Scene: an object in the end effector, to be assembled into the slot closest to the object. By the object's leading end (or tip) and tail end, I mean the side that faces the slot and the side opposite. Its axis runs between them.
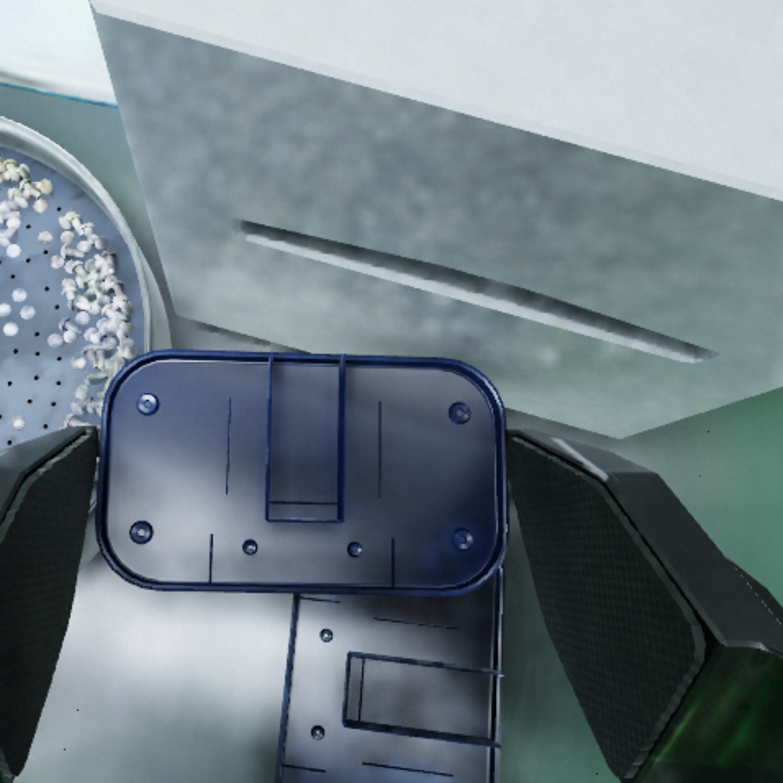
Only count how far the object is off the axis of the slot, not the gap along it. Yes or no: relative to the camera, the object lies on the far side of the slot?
Yes
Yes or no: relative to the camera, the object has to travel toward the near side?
Yes
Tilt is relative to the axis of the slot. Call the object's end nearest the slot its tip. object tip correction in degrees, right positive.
14.1
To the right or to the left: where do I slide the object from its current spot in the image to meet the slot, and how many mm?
To the right, 23 mm
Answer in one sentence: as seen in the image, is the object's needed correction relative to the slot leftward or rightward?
Its needed correction is rightward.
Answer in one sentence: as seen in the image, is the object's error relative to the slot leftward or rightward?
Its error is leftward.
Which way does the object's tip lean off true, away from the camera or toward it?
Toward
